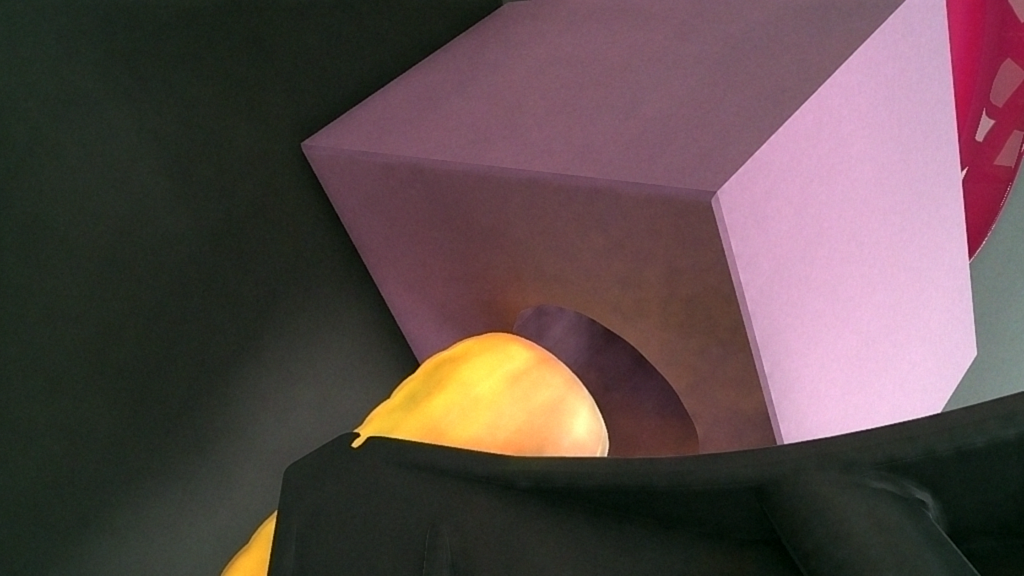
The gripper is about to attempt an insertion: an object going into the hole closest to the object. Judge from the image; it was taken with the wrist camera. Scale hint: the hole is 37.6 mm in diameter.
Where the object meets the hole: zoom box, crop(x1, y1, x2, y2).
crop(370, 96, 850, 576)
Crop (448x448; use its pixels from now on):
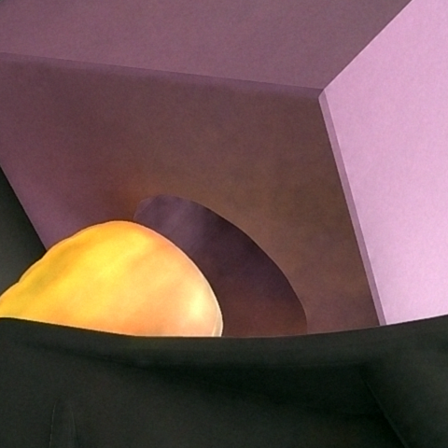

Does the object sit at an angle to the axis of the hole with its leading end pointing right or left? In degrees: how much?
Right, 1 degree

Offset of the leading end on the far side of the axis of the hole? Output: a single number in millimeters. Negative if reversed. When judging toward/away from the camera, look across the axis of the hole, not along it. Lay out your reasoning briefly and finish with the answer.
Leading end at (182, 256), hole at (215, 279)
Gap along the axis ≈ 2.0 mm
Pushed straight in, it lands at (189, 249)
Its miss has a component of 4.6 px to the near side
Scale that way ≈ 2.62 px/mm
Offset = 4.6 / 2.62 = 1.8 mm
So: -1.8

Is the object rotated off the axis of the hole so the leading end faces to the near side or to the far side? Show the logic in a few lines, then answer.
If it were straight, the object would be seen about 64° from end-on
It's seen about 76° from end-on
Its back end leans 76 - 64 = 12° to the far side, so its leading end points to the near side
So: Near side

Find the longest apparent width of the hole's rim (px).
218 px

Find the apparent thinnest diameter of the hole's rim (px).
98 px

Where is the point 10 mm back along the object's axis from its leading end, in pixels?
(142, 298)

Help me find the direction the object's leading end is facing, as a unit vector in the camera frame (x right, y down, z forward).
[0.69, -0.67, 0.26]

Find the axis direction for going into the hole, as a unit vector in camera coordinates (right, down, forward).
[0.65, -0.60, 0.46]

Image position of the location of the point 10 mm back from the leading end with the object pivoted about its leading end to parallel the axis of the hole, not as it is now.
(145, 295)
